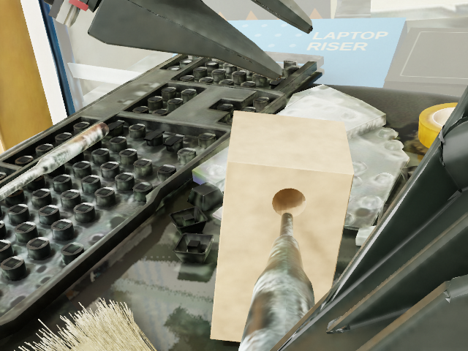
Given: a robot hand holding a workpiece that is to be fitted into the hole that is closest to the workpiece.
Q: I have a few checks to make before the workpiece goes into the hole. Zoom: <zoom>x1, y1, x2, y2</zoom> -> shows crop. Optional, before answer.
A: <zoom>200, 150, 330, 280</zoom>
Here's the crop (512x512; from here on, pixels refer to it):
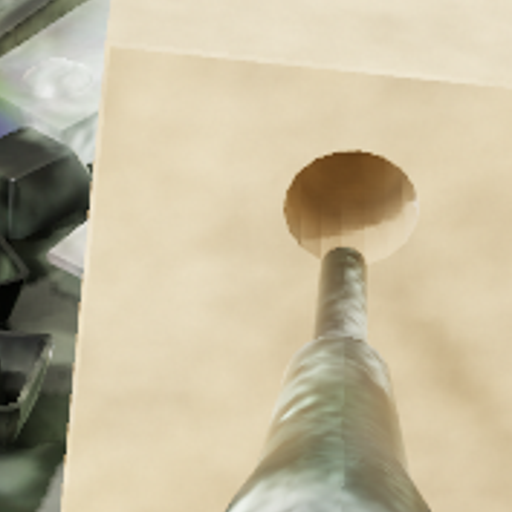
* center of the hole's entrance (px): [351, 208]
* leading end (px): [343, 267]
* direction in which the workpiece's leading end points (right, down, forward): [0.09, -0.37, 0.92]
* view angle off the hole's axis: 30.7 degrees
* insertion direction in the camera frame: [0.06, -0.48, 0.88]
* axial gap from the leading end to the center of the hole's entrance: 9.4 mm
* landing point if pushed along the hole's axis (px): [342, 216]
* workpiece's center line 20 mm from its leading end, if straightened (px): [345, 389]
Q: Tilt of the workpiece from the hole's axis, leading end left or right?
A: right
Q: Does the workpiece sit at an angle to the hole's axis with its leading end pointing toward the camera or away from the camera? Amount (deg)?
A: 6.6 degrees away
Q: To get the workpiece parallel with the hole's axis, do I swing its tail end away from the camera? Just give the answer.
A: yes
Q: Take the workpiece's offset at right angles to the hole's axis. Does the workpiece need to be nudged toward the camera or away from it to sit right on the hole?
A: Toward it
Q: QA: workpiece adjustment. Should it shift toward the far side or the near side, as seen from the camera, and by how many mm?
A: Near side, 0.8 mm
